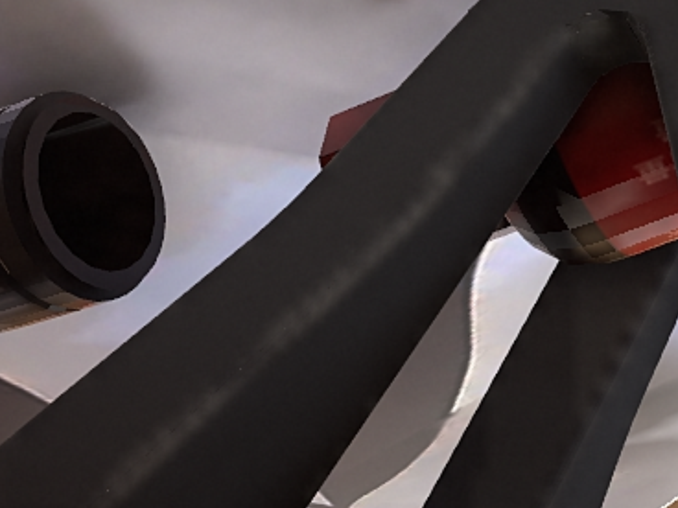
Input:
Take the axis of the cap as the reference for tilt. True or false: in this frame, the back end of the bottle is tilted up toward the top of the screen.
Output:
True
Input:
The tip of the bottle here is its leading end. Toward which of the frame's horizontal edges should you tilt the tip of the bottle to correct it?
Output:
Toward the top edge
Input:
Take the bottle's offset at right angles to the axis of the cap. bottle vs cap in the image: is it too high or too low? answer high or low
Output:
low
